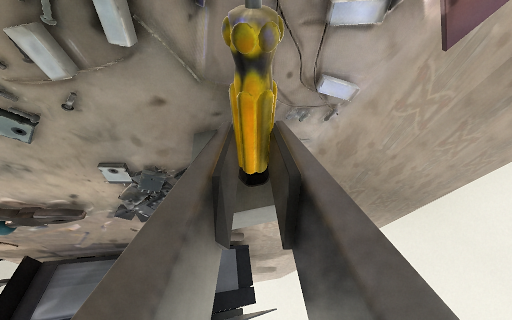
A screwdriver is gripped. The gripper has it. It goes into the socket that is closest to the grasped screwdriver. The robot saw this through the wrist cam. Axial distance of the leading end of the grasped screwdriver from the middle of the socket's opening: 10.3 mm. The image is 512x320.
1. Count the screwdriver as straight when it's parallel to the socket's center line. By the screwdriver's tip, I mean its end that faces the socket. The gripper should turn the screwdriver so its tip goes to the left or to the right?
So the tip goes to the right.
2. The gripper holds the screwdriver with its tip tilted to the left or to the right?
The tip is tilted to the left.
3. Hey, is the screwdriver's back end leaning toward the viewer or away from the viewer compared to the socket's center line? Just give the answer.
Toward
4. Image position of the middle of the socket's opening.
(254, 171)
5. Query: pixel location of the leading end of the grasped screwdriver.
(253, 164)
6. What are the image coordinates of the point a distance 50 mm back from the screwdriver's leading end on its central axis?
(253, 81)
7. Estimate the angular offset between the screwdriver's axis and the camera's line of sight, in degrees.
37.9°
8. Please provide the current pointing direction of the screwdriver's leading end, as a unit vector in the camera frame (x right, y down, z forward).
[-0.01, 0.63, 0.77]
